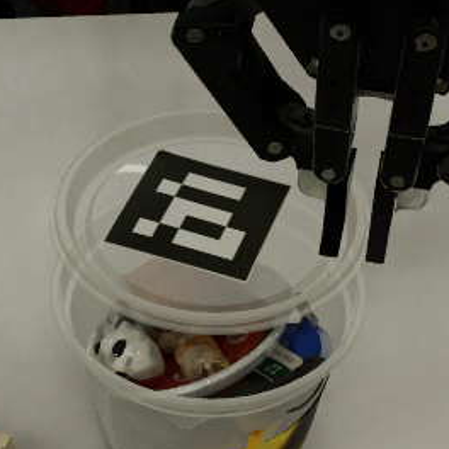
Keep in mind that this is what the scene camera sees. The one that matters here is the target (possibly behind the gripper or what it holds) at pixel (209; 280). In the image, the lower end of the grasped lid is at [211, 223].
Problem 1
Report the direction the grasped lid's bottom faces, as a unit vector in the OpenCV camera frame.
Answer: [-0.06, 0.68, 0.73]

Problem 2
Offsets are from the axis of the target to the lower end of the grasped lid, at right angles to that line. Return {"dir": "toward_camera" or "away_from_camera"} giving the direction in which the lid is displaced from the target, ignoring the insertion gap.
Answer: {"dir": "away_from_camera"}

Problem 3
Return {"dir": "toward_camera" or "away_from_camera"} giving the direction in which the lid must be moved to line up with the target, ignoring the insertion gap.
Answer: {"dir": "toward_camera"}

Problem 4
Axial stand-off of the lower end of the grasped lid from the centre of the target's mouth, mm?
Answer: 7 mm

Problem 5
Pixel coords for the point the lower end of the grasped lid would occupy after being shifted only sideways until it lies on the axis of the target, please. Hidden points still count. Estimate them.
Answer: [210, 266]

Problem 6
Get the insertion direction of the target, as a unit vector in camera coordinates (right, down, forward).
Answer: [-0.05, 0.70, 0.72]

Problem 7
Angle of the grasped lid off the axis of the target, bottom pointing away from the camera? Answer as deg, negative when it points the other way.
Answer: 1

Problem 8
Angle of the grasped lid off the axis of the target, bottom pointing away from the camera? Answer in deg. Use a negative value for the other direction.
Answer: 1

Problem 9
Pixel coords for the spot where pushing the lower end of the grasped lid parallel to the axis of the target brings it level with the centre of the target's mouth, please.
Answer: [211, 236]

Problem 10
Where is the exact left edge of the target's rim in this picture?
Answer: [59, 275]

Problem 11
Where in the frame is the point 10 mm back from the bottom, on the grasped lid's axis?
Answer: [212, 203]

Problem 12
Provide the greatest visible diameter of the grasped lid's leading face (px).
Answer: 275

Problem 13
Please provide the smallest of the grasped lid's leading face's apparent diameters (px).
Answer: 189
